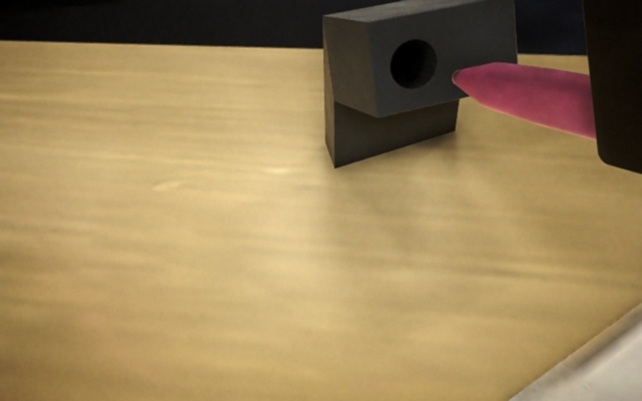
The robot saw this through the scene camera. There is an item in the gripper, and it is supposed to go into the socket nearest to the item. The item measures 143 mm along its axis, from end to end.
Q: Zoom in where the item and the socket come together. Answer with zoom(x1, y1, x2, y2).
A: zoom(350, 0, 610, 260)
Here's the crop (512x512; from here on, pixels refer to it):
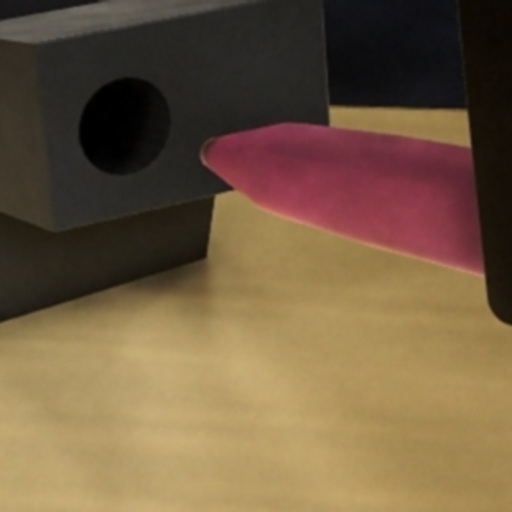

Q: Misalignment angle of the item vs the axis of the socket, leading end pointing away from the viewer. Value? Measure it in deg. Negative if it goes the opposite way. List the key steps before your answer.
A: Leading end at x=209, y=151
30 mm back along its center line: x=394, y=192
If it were straight, that would be at x=376, y=191
The difference has a component of 18.1 px away from the viewer
At about 8.9 px/mm, that's 18.1 / 8.9 = 2.0 mm
Its back end leans asin(2.0 / 30) = 4° that way, so its leading end points toward the viewer
Final answer: -4

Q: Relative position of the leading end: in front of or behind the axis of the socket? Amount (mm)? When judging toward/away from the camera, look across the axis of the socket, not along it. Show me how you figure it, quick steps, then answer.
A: Leading end at x=209, y=151, socket at x=125, y=126
Gap along the axis ≈ 20.2 mm
Pushed straight in, it lands at x=122, y=131
Its miss has a component of 1.5 px toward the viewer
Scale that way ≈ 7.42 px/mm
Offset = 1.5 / 7.42 = 0.2 mm
Final answer: 0.2 mm in front

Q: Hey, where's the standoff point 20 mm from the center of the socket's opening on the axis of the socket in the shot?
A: x=211, y=146

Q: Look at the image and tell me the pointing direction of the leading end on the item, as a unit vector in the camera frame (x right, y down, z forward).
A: [-0.43, -0.26, 0.87]

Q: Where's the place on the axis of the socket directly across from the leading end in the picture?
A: x=212, y=146
